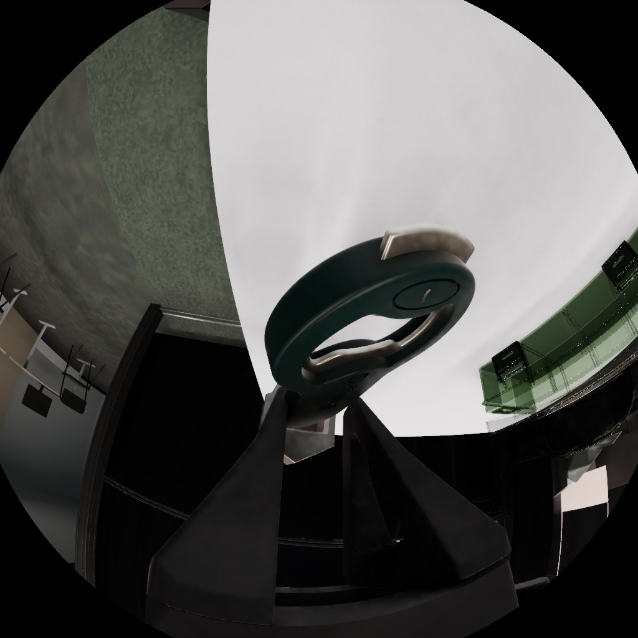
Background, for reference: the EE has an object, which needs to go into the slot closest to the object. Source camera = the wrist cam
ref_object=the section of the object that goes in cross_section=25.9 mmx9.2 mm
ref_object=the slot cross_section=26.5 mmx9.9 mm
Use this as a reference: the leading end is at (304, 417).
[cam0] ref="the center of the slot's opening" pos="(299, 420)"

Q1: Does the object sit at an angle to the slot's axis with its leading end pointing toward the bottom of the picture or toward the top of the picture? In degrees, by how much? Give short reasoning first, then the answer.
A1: Leading end at (304, 417)
50 mm back along its center line: (340, 374)
If it were straight, that would be at (343, 376)
The difference has a component of 2.7 px toward the top of the picture
At about 3.19 px/mm, that's 2.7 / 3.19 = 0.8 mm
Its tail end leans asin(0.8 / 50) = 1° that way, so its leading end points toward the bottom of the picture
=> Down, 1°
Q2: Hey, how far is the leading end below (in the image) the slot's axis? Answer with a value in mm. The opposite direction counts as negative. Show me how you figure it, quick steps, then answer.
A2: Leading end at (304, 417), slot at (299, 420)
Gap along the axis ≈ 15.0 mm
Pushed straight in, it lands at (298, 423)
Its miss has a component of 3.1 px toward the bottom of the picture
Scale that way ≈ 1.82 px/mm
Offset = 3.1 / 1.82 = 1.7 mm
=> 1.7
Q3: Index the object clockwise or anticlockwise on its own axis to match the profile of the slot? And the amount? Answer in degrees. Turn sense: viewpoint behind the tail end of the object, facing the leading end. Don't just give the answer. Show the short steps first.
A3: Across its leading end, its midline runs from (301, 408) to (307, 426)
Matched to the slot, that would run from (305, 408) to (303, 426)
So it's rolled about 24° anticlockwise
=> Clockwise, 24°
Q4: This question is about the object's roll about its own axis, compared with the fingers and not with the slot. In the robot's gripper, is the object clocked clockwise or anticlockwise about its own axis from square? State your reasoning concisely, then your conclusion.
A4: Across its leading end, its midline runs from (301, 408) to (307, 426)
Square in the fingers, that would run from (305, 408) to (304, 426)
So it's rolled about 22° anticlockwise
=> Anticlockwise
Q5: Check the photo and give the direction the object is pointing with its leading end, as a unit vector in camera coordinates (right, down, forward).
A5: [-0.26, 0.60, 0.76]
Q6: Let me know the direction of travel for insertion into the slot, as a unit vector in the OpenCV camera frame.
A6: [-0.27, 0.58, 0.77]
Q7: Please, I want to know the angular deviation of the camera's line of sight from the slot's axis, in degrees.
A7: 17°
